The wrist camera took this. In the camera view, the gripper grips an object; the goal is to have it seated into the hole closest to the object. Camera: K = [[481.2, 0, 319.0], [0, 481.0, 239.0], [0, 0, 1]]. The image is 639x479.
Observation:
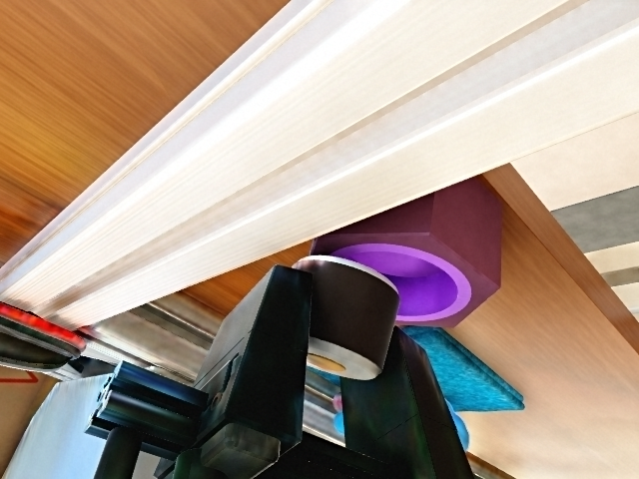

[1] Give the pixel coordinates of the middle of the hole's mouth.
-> x=392, y=286
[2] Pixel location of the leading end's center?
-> x=347, y=279
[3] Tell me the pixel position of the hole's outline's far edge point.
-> x=385, y=313
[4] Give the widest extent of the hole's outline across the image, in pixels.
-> 129 px
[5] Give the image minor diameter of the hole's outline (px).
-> 62 px
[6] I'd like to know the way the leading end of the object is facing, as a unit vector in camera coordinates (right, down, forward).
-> [0.31, -0.86, 0.40]
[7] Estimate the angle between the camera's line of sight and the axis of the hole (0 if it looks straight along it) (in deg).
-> 61°
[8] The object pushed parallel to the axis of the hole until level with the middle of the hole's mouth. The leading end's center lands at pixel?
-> x=349, y=266
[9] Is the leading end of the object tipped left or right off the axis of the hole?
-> Right
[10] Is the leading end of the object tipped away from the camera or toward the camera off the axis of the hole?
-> Toward
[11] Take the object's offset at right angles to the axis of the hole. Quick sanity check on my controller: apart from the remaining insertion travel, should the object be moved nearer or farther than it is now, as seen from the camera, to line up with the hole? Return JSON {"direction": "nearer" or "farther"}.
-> {"direction": "farther"}
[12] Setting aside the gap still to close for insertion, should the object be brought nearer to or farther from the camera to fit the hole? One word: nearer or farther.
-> farther
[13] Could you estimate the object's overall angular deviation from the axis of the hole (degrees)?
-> 10°
